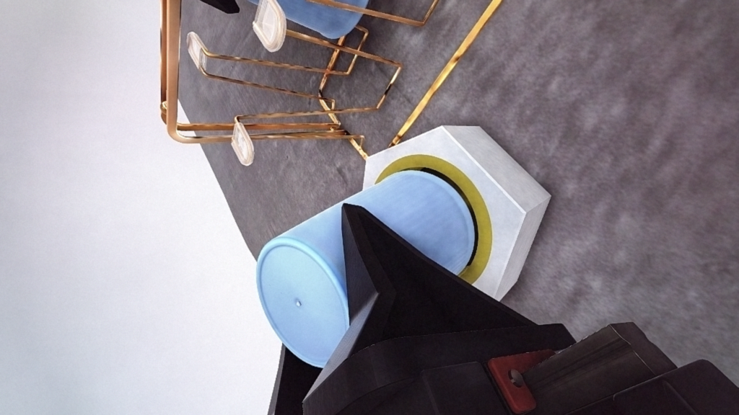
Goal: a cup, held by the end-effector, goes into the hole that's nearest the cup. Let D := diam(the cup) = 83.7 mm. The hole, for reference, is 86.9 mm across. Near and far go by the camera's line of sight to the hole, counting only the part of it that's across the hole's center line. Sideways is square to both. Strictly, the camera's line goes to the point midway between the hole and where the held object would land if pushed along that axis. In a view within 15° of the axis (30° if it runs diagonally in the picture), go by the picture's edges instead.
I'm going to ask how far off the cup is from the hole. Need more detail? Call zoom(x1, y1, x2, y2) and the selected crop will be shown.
zoom(250, 90, 570, 410)
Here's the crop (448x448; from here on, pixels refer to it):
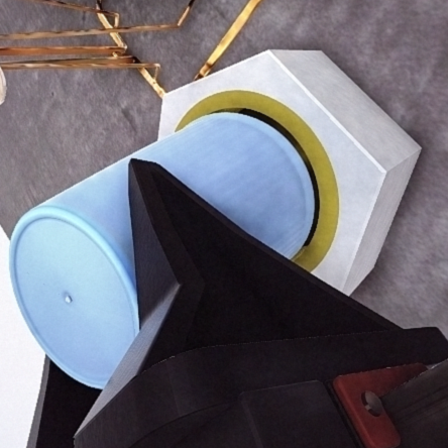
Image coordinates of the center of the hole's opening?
[237, 191]
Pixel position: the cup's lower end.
[229, 194]
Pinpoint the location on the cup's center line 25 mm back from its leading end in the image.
[205, 210]
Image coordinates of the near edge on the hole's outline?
[309, 160]
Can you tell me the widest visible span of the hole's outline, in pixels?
170
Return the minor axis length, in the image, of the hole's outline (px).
135
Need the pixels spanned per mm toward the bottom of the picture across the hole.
1.9
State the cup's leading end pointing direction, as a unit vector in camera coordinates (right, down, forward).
[0.56, -0.22, 0.80]
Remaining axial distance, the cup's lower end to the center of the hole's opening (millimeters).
7.8 mm
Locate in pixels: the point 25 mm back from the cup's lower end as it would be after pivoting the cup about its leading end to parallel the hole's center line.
[197, 208]
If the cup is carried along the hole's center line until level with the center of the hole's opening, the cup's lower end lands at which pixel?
[238, 191]
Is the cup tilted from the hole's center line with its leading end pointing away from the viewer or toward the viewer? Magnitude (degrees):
9° away
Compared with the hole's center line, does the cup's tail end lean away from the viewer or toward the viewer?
toward
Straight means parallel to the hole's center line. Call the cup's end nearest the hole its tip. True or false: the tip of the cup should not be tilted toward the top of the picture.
True
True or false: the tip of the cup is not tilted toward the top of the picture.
False
